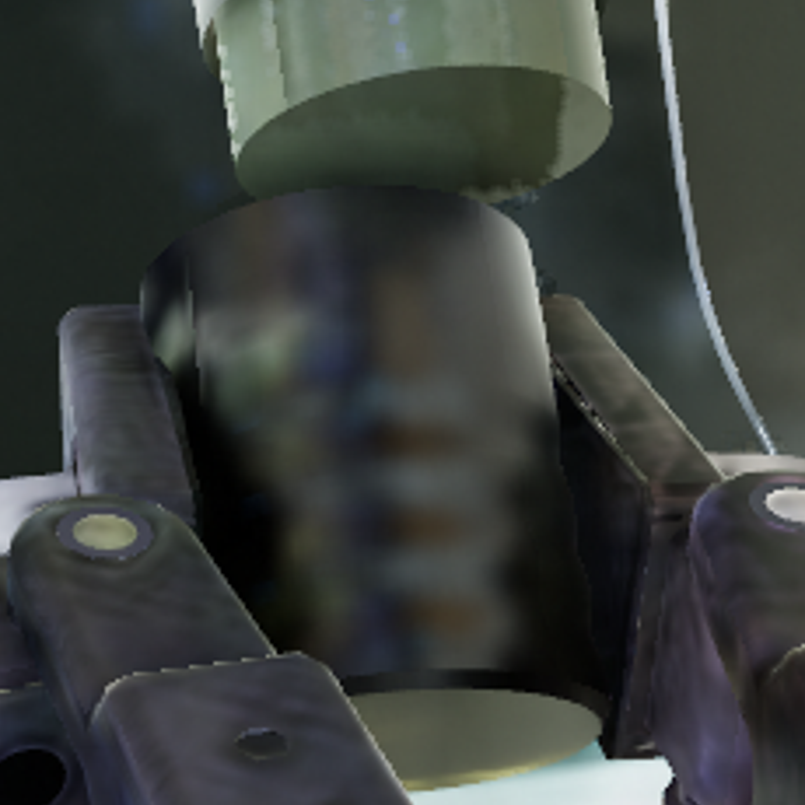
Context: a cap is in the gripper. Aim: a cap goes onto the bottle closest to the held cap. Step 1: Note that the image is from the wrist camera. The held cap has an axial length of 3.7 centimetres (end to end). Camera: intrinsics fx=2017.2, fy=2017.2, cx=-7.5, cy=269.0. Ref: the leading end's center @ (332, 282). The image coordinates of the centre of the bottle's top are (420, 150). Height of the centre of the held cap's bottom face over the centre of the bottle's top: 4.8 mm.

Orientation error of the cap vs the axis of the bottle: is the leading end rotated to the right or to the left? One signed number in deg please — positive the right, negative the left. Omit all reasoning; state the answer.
0

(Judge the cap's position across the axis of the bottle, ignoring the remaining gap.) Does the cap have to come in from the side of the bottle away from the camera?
Yes

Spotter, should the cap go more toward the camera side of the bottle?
Yes

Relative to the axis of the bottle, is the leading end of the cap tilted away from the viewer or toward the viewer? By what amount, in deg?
7° away

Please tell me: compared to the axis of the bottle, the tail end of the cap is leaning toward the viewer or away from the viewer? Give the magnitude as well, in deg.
7° toward

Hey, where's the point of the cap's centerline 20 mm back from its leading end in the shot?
(363, 518)

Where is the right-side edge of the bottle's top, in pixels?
(613, 123)

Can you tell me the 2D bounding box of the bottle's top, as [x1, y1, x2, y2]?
[236, 64, 610, 223]

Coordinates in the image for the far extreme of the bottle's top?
(425, 219)

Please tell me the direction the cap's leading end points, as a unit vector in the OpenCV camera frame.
[-0.04, -0.88, 0.47]

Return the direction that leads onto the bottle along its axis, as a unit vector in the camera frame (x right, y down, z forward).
[-0.05, -0.93, 0.37]

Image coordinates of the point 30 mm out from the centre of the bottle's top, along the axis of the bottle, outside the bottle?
(478, 546)

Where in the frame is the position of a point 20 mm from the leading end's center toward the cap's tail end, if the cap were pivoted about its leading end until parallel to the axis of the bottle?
(362, 527)

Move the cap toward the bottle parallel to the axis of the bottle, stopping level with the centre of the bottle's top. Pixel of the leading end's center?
(325, 227)
